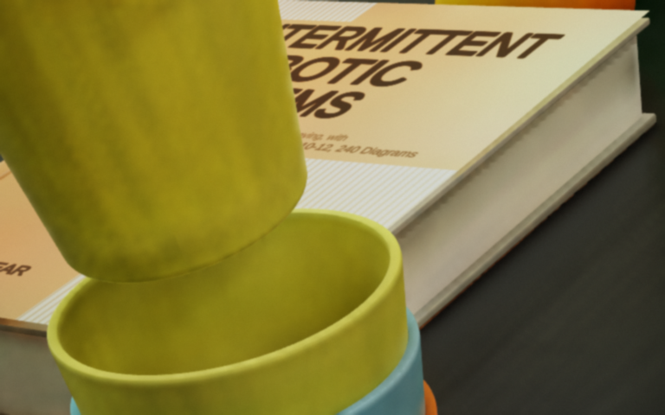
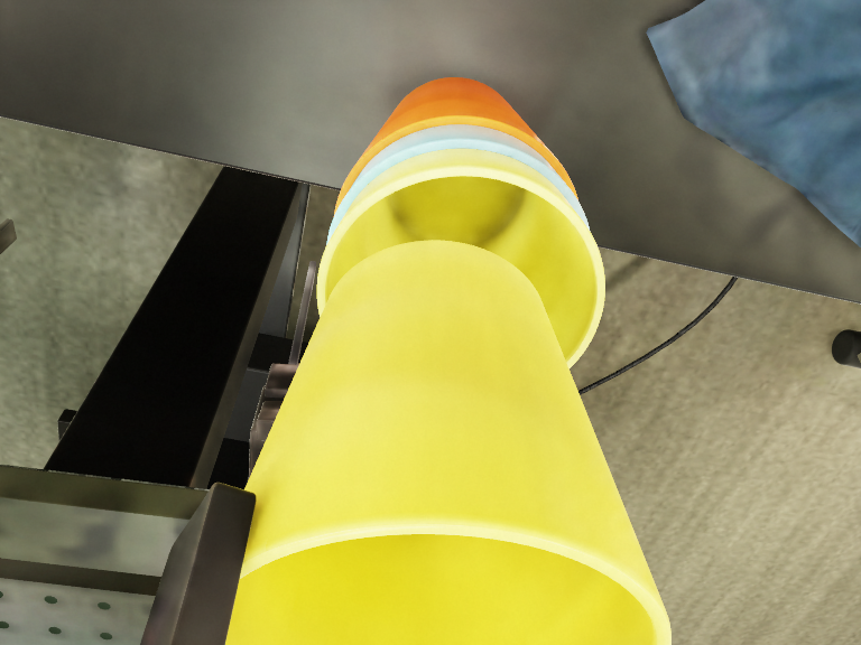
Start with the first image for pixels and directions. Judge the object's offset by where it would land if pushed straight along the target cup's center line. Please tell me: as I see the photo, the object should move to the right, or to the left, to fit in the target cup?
To the right

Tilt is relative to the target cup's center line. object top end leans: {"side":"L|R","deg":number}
{"side":"L","deg":5}

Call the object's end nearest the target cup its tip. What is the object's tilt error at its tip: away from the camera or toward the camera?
The tip is off by 5° away from the camera.

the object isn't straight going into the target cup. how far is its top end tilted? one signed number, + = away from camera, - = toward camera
-5°

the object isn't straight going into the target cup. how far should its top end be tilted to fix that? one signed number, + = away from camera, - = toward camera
+5°

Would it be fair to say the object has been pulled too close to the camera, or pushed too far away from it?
pushed

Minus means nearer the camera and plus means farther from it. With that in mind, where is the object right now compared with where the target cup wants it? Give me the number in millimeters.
+7 mm
